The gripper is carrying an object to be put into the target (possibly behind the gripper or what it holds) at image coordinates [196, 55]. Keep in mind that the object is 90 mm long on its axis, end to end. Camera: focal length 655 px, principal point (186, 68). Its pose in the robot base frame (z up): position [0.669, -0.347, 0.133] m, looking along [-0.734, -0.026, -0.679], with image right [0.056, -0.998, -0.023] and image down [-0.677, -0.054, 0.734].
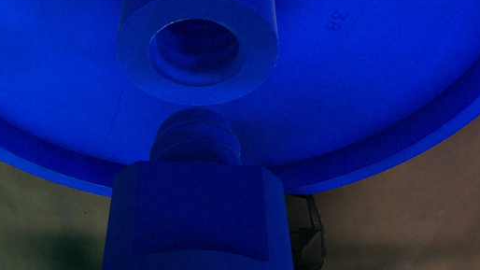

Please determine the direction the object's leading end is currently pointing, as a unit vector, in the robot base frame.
[-0.12, 0.00, -0.99]

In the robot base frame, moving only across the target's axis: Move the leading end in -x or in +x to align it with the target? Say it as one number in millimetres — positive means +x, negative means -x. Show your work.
Move right ≈ -0.1 mm, along [0.06, -1.00, 0.00]
Move away from the camera ≈ -4.5 mm, along [-1.00, -0.06, 0.00]
x: -0.1 × 0.06 + -4.5 × -1.0 = 4.5 mm
Answer: 4.5

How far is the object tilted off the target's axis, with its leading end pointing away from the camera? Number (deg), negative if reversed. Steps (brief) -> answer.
If it were straight, the object would be seen about 53° from end-on
It's seen about 46° from end-on
Its rear end leans 53 - 46 = 7° towards the camera, so its leading end points away from the camera
Answer: 7

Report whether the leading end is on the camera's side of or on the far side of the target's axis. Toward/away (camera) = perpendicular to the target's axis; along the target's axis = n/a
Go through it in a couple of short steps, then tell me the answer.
Leading end at (195, 129), target at (196, 55)
Gap along the axis ≈ 21.5 mm
Pushed straight in, it lands at (196, 66)
Its miss has a component of 11.5 px away from the camera
Scale that way ≈ 2.55 px/mm
Offset = 11.5 / 2.55 = 4.5 mm
Answer: far side
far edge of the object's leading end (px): (195, 153)
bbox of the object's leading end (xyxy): [160, 103, 231, 153]
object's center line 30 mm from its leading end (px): (195, 229)
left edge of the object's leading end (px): (160, 129)
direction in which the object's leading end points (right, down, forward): [0.01, -0.65, 0.76]
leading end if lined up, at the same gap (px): (195, 118)
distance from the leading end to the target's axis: 4.5 mm
